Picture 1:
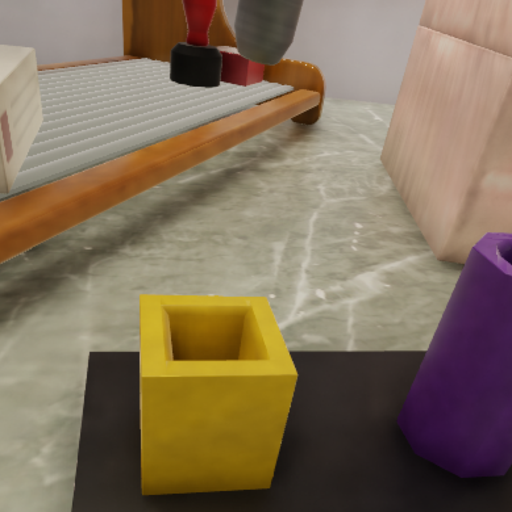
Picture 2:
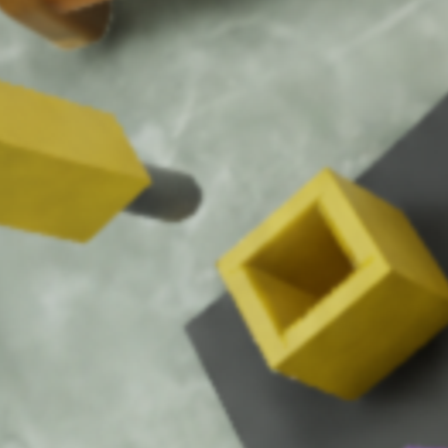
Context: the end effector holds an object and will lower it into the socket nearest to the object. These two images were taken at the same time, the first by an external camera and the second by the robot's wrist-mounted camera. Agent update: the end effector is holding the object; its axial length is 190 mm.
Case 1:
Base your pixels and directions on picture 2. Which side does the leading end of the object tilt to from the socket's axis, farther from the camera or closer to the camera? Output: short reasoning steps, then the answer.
If it were straight, the object would be seen about 39° from end-on
It's seen about 38° from end-on
Its back end leans 39 - 38 = 1° closer to the camera, so its leading end points farther from the camera
Answer: farther
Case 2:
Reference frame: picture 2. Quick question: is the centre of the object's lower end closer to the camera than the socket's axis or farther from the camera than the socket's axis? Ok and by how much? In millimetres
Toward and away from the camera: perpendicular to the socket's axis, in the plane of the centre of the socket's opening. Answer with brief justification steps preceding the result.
Picture 2: leading end at [188, 200], socket at [299, 267]
Picture 1: leading end at [257, 58], socket at [212, 330]
Let g be the gap along the axis, d the offset away from picture 2's camera, and s the offset downward in picture 2
s ≈ -1.3 mm
In picture 2 it looks 20.9 mm out along the axis: 0.57 g + 0.82 d = 20.9
In picture 1 it looks 37.1 mm out along the axis: 0.84 g - 0.32 d - 0.45 s = 37.1
Solving: g = 42.0 mm, d = -3.7 mm
Answer: 3.7 mm closer
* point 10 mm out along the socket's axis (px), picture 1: [217, 281]
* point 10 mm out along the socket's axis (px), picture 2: [271, 252]
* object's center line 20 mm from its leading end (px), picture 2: [108, 181]
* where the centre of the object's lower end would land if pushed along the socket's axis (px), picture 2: [319, 268]
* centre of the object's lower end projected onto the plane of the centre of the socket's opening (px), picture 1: [226, 322]
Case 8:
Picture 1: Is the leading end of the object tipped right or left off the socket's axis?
left
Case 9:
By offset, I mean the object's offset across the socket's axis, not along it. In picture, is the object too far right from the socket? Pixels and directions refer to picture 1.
Yes
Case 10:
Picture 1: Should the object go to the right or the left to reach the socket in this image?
The left
